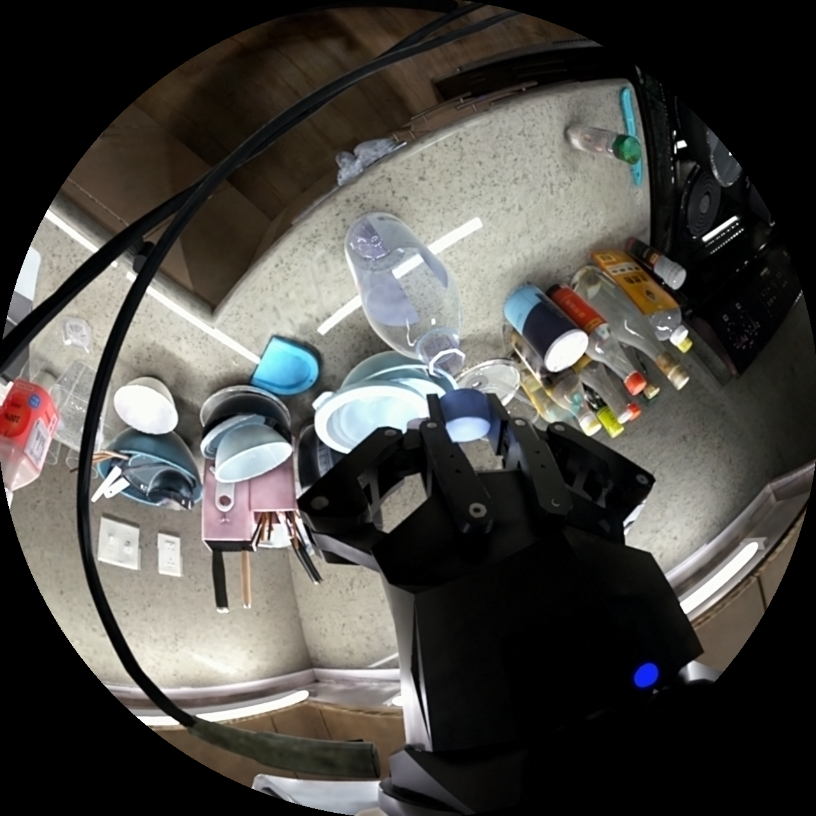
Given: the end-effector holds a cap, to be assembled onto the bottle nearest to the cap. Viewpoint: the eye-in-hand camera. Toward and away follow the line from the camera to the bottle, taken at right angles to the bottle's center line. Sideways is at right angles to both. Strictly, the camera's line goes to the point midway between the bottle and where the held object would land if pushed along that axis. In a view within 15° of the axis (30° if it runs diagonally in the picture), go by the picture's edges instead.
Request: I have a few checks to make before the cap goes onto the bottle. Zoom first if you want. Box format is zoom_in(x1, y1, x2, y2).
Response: zoom_in(390, 310, 510, 430)
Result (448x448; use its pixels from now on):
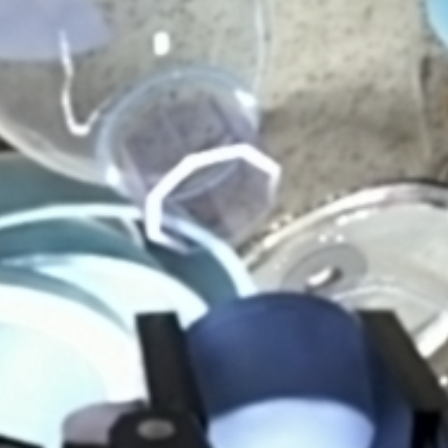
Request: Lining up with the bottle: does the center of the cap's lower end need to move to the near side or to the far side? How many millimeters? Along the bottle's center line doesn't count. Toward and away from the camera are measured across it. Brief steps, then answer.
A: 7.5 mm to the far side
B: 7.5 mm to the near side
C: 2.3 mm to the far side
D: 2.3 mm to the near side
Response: Leading end at (268,347), bottle at (214,202)
Gap along the axis ≈ 25.8 mm
Pushed straight on, it lands at (211,235)
Its miss has a component of 28.0 px to the far side
Scale that way ≈ 3.72 px/mm
Offset = 28.0 / 3.72 = 7.5 mm
So: B
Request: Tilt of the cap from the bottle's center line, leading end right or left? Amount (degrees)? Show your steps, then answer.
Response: Leading end at (268,347)
10 mm back along its center line: (274,400)
If it were straight, that would be at (292,396)
The difference has a component of 17.4 px left
At about 6.44 px/mm, that's 17.4 / 6.44 = 2.7 mm
Its tail end leans asin(2.7 / 10) = 16° that way, so its leading end points right
So: Right, 16°
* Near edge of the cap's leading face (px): (242,294)
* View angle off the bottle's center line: 50°
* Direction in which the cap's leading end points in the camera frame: [0.00, -0.83, 0.56]
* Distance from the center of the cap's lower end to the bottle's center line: 8.1 mm
